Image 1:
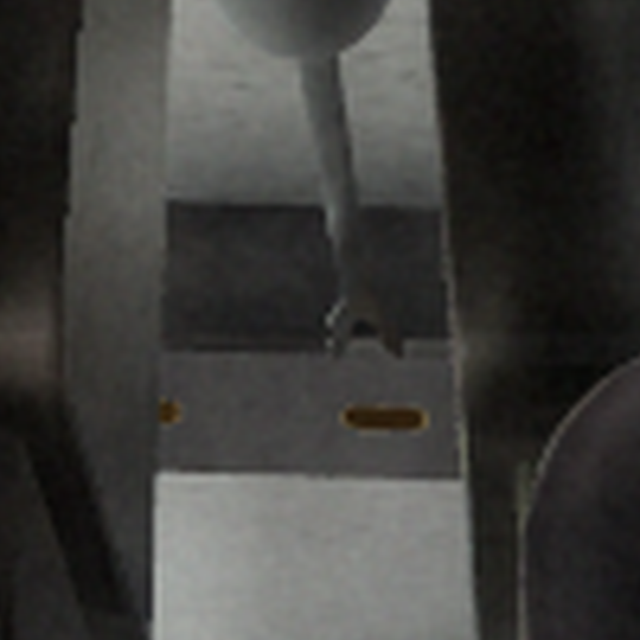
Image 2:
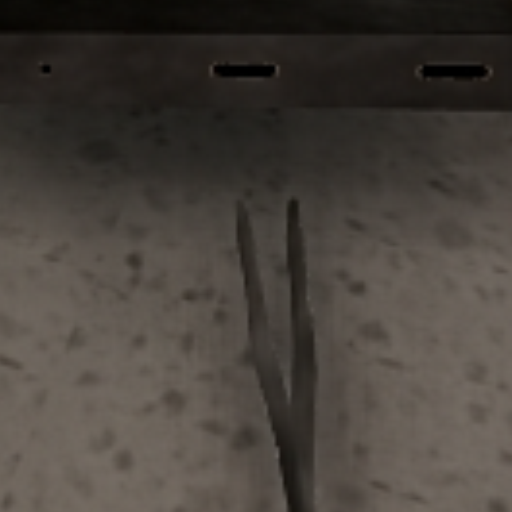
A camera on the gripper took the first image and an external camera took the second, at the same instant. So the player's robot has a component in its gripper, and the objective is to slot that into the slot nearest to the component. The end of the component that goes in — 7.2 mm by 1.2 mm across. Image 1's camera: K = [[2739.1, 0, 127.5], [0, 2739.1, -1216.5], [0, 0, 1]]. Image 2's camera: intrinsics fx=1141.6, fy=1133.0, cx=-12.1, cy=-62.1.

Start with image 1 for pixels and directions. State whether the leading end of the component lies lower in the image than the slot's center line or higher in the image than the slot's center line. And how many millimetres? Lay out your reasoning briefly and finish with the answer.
Leading end at (367, 354), slot at (384, 418)
Gap along the axis ≈ 18.2 mm
Pushed straight in, it lands at (367, 344)
Its miss has a component of 74.0 px up in the image
Scale that way ≈ 11.24 px/mm
Offset = 74.0 / 11.24 = 6.6 mm
=> 6.6 mm higher
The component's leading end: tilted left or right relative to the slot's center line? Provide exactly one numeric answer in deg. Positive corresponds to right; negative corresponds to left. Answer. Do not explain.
1
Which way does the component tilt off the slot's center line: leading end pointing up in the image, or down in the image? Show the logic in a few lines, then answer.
Leading end at (367, 354)
50 mm back along its center line: (352, 268)
If it were straight, that would be at (366, 390)
The difference has a component of 121.2 px up in the image
At about 13.98 px/mm, that's 121.2 / 13.98 = 8.7 mm
Its tail end leans asin(8.7 / 50) = 10° that way, so its leading end points down in the image
=> down
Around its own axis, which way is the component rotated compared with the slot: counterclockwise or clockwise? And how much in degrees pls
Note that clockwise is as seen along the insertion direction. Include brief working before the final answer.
Across its leading end, its midline runs from (331, 355) to (402, 353)
Matched to the slot, that would run from (331, 353) to (402, 355)
So it's rolled about 2° counterclockwise
=> 2 degrees counterclockwise
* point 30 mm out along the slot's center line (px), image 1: (385, 443)
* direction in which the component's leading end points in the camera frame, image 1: [0.09, 0.60, 0.80]
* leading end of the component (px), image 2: (266, 200)
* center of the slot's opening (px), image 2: (244, 70)
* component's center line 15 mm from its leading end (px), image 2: (278, 308)
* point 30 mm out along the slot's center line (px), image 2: (259, 217)
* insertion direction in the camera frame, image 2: [0.15, -0.40, 0.90]
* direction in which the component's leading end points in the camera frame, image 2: [0.12, -0.55, 0.83]
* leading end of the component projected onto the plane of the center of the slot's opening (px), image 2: (256, 114)
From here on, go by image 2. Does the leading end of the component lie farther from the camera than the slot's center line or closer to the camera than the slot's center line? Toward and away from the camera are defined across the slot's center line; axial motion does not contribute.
farther
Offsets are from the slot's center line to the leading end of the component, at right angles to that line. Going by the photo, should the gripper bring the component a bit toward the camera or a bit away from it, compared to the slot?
A bit toward the camera, 6.7 mm.
